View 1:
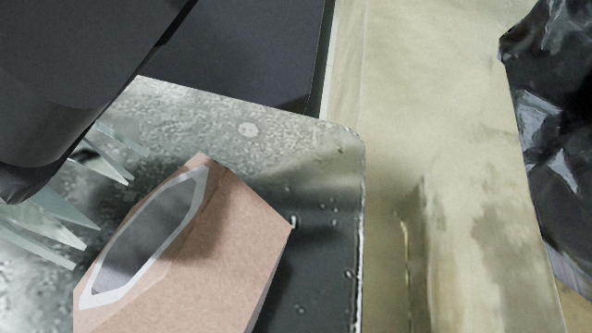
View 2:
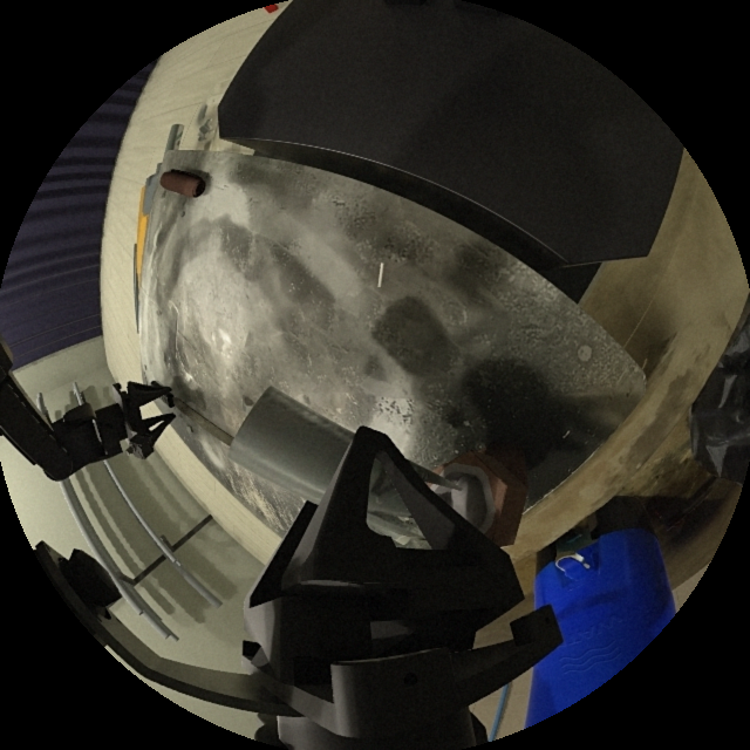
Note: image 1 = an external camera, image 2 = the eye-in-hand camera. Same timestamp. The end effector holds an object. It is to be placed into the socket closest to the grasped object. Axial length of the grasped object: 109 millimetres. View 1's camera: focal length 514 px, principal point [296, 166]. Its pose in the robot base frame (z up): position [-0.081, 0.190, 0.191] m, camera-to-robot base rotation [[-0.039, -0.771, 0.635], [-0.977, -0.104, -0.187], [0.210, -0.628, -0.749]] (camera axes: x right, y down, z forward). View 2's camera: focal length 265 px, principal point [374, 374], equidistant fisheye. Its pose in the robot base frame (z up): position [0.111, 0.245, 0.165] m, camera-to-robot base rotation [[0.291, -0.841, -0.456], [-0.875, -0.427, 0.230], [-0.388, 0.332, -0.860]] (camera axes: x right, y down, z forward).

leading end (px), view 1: [113, 211]
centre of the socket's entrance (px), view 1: [144, 234]
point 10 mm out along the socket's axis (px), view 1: [117, 213]
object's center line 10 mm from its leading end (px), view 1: [80, 193]
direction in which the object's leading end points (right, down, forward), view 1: [0.82, 0.52, 0.25]
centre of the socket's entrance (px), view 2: [456, 506]
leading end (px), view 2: [441, 512]
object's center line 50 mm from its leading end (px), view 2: [361, 481]
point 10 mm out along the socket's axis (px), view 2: [445, 505]
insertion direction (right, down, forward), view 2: [0.82, 0.37, 0.43]
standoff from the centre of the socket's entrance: 11.9 mm
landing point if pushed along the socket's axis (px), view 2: [455, 513]
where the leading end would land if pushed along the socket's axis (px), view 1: [147, 237]
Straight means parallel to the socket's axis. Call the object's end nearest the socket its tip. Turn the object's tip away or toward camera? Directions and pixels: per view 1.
away
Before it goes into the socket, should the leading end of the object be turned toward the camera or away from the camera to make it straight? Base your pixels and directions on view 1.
away
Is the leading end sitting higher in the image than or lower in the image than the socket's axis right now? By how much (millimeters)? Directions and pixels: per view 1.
lower, 0.2 mm
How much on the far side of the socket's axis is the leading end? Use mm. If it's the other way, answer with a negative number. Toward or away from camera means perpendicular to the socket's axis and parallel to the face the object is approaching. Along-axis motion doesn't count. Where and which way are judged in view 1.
-4.4
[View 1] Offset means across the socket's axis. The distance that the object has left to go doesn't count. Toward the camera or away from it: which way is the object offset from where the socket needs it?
Toward
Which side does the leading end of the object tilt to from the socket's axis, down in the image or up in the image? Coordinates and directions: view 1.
up
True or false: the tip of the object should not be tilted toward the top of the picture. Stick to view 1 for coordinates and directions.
True
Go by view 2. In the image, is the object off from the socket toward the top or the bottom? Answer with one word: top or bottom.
bottom
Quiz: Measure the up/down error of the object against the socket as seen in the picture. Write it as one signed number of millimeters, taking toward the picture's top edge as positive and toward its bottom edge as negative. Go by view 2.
-4.4 mm
